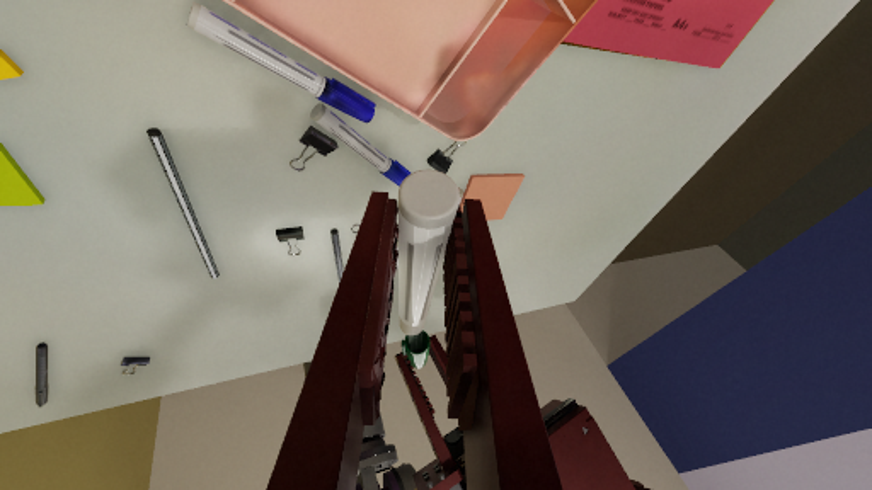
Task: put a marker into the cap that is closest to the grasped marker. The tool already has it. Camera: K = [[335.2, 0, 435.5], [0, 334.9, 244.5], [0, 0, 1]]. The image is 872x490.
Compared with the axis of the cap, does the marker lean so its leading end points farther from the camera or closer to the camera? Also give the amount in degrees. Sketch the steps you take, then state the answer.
Leading end at (411, 323)
50 mm back along its center line: (415, 295)
If it were straight, that would be at (408, 282)
The difference has a component of 13.1 px closer to the camera
At about 2.21 px/mm, that's 13.1 / 2.21 = 5.9 mm
Its rear end leans asin(5.9 / 50) = 7° that way, so its leading end points farther from the camera
Answer: Farther, 7 degrees
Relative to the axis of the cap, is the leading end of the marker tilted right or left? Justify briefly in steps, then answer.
Leading end at (411, 323)
50 mm back along its center line: (415, 295)
If it were straight, that would be at (408, 282)
The difference has a component of 6.4 px right
At about 2.43 px/mm, that's 6.4 / 2.43 = 2.6 mm
Its rear end leans asin(2.6 / 50) = 3° that way, so its leading end points left
Answer: Left
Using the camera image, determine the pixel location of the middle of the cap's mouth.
(417, 341)
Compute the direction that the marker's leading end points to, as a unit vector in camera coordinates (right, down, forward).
[-0.10, 0.44, 0.89]
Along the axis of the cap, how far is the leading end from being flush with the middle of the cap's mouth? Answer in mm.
Hard to tell from this far: roughly 16 to 39 mm. A closer look would help.
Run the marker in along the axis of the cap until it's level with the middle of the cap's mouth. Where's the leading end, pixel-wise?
(413, 340)
